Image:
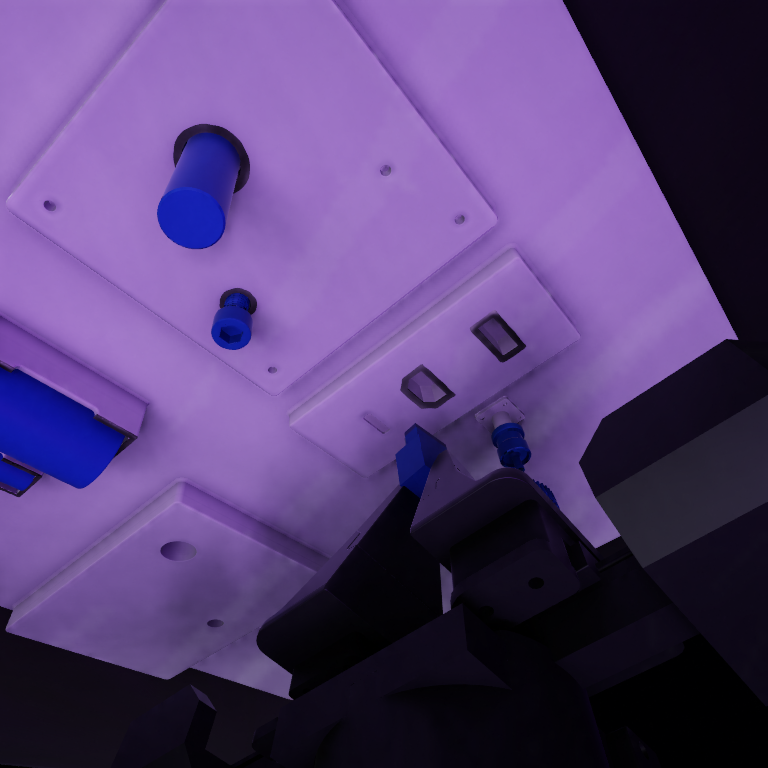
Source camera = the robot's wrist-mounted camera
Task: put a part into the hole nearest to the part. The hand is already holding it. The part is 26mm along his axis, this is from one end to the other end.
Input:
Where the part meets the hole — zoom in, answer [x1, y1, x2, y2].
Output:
[330, 340, 480, 490]
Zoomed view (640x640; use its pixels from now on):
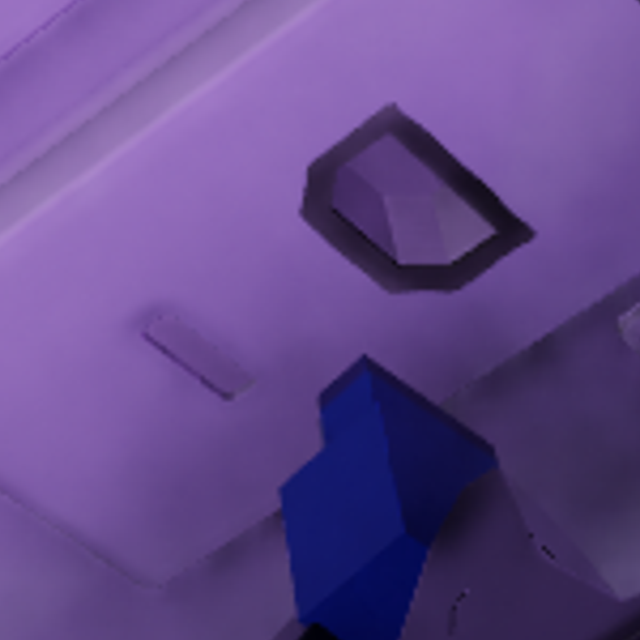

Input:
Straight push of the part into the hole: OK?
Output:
Not yet. Swing the part's rear end 6.6° further from the camera, pivoting on its leading end. Move the part 5.3 mm to the right. Then push it straight in.
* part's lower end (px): [398, 428]
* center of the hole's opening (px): [406, 213]
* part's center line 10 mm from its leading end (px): [414, 502]
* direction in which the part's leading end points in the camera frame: [-0.08, -0.56, 0.83]
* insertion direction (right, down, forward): [-0.11, -0.64, 0.76]
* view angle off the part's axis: 40.4°
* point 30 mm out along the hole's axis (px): [461, 434]
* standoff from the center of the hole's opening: 27.6 mm
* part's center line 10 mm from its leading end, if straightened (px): [417, 511]
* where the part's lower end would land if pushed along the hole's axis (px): [353, 225]
